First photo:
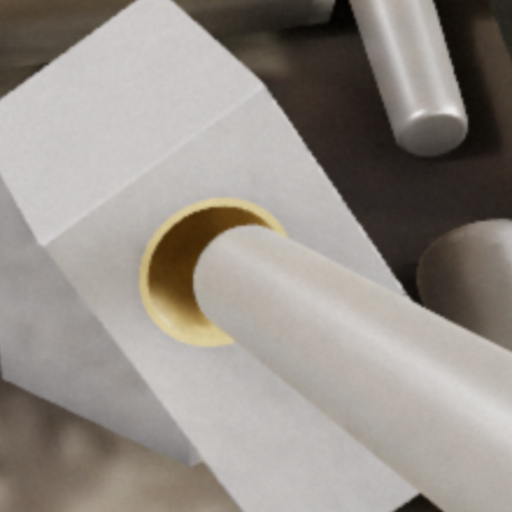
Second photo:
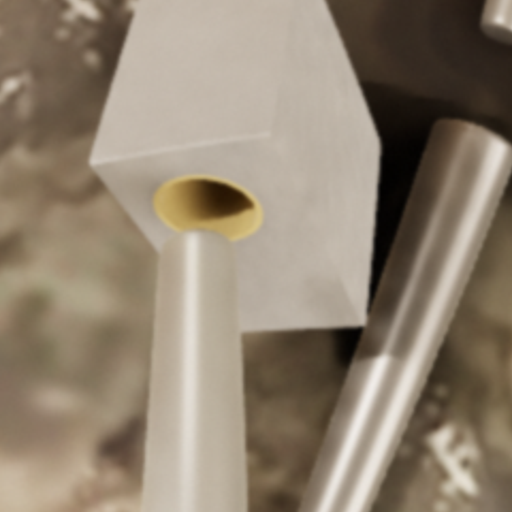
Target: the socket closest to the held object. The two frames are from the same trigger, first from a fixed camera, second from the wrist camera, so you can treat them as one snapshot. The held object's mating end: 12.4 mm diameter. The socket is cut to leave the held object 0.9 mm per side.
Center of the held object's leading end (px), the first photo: (240, 275)
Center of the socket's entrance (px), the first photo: (216, 273)
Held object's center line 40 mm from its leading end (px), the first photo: (458, 417)
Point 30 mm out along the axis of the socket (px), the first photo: (312, 397)
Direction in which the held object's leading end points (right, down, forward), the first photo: [-0.26, -0.23, 0.94]
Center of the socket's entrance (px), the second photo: (207, 209)
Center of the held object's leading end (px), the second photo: (198, 249)
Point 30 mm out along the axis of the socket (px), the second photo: (172, 391)
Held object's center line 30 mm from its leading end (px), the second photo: (195, 447)
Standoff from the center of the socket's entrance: 9.5 mm
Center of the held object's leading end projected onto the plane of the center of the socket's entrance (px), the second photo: (209, 195)
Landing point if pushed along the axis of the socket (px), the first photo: (212, 240)
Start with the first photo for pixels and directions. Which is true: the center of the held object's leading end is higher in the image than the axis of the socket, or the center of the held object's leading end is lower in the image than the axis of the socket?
Higher
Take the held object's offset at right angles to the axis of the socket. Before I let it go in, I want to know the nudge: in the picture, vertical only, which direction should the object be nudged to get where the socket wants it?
Down
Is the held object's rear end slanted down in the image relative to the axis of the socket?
No
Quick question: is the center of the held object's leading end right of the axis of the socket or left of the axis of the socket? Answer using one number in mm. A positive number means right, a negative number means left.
-0.6
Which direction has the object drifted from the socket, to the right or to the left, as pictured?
It has drifted to the left.
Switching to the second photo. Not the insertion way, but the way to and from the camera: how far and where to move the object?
3.5 mm farther from the camera
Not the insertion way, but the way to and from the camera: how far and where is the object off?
3.5 mm too close to the camera
